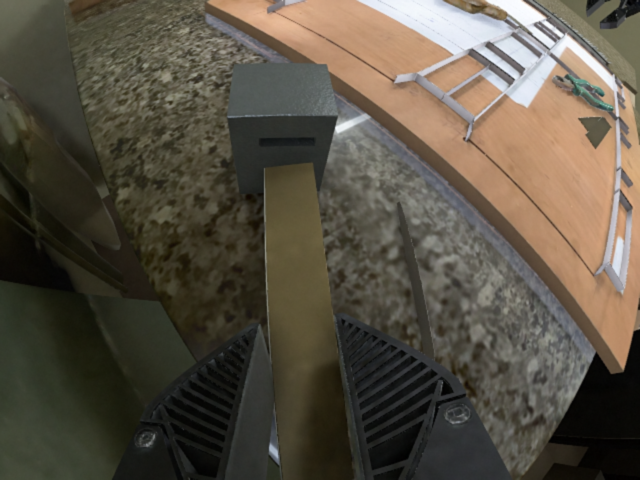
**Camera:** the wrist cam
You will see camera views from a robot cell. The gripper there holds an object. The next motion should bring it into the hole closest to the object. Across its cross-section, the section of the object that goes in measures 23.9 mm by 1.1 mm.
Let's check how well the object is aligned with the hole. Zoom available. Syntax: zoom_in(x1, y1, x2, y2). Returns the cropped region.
zoom_in(120, 70, 400, 350)
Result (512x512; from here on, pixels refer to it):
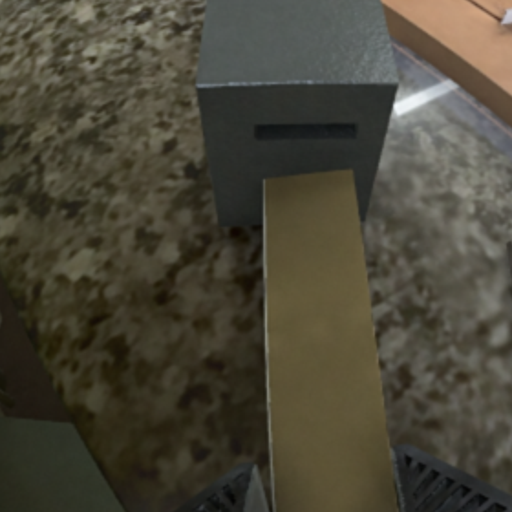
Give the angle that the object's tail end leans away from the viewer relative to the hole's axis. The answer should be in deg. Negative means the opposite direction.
-8
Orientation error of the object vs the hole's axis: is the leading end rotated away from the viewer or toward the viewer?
away
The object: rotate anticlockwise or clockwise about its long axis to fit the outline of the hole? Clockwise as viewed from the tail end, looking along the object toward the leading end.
clockwise
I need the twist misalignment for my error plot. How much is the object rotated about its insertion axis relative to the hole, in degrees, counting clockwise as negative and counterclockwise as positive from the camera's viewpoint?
8°
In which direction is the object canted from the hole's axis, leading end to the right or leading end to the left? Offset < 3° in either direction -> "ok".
ok
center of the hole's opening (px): (305, 131)
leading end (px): (308, 174)
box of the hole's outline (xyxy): [253, 123, 358, 140]
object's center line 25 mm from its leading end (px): (312, 249)
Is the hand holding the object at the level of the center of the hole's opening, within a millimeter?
no
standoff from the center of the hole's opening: 15.1 mm
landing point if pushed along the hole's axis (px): (305, 132)
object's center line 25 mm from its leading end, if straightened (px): (313, 256)
